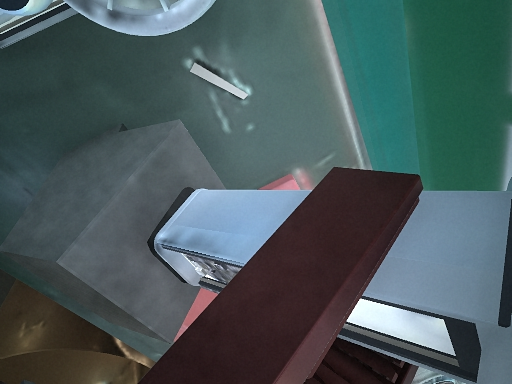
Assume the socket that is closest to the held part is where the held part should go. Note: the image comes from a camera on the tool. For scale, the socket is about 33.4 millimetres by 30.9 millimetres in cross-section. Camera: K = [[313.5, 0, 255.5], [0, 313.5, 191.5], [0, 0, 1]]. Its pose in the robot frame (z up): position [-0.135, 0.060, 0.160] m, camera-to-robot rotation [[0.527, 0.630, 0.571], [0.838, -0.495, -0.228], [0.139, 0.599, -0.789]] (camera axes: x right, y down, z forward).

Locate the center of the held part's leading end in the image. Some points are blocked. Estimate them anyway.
(197, 236)
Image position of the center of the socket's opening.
(188, 234)
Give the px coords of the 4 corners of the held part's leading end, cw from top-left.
(199, 183), (236, 230), (194, 290), (146, 243)
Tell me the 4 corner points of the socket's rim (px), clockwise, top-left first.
(188, 181), (222, 226), (188, 288), (143, 245)
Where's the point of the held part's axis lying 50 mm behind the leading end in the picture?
(294, 253)
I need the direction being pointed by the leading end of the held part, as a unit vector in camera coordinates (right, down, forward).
[-0.72, -0.01, 0.69]
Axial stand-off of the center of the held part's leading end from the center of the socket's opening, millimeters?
5 mm
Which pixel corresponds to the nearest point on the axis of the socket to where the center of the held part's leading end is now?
(197, 235)
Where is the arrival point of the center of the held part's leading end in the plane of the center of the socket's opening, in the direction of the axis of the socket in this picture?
(187, 235)
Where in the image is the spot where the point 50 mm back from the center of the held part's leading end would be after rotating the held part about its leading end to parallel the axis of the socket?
(309, 244)
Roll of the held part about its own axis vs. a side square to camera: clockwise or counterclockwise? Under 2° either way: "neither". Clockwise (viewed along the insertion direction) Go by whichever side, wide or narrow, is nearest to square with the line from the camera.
clockwise
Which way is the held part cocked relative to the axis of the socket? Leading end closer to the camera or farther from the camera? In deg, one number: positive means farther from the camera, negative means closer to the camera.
10.1
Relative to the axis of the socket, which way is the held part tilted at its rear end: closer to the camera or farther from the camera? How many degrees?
closer, 10.1°
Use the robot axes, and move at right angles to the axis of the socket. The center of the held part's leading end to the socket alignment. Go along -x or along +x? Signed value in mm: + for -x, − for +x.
0
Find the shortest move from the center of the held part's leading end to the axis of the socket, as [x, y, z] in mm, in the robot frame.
[0.0, 0.3, -0.4]
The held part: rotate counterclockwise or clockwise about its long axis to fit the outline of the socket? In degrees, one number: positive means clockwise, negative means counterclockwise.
-2.1
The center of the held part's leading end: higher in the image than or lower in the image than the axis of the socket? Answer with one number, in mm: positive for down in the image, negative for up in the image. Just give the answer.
0
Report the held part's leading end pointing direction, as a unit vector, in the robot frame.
[0.01, -0.76, -0.65]
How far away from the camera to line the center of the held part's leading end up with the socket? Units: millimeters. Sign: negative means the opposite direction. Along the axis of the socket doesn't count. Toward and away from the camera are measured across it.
0
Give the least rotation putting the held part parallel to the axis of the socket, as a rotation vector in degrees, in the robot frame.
[-8, 5, -5]
